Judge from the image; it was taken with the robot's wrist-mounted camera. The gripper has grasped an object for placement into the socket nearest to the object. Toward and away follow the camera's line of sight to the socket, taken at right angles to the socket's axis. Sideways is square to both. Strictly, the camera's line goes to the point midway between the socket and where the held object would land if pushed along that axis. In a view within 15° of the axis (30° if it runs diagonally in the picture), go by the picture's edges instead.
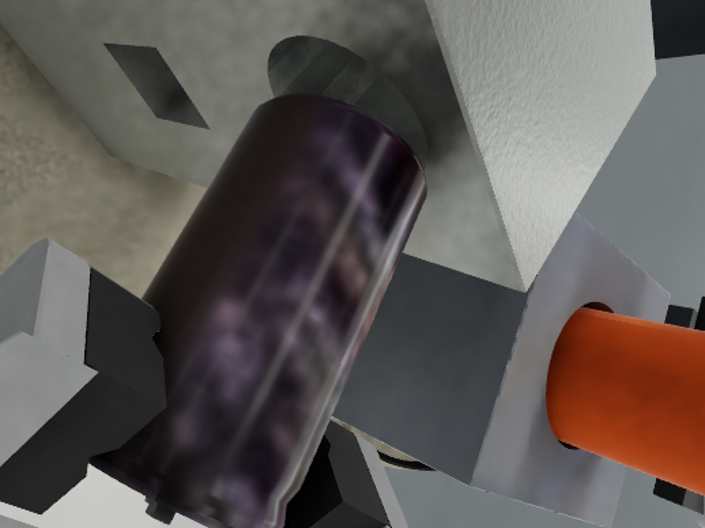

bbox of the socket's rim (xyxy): [267, 35, 427, 185]
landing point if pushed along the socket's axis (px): (361, 128)
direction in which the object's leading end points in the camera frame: [0.42, -0.82, 0.39]
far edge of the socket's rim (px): (316, 150)
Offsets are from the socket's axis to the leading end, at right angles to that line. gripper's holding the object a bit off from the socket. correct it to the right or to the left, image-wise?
to the left
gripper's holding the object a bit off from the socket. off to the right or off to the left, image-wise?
to the right
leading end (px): (341, 151)
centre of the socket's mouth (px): (343, 116)
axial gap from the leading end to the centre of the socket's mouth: 5 mm
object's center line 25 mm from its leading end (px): (263, 302)
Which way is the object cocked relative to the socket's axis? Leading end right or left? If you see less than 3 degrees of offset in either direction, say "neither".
left
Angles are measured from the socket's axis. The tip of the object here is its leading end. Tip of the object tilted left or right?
Left
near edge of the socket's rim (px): (380, 71)
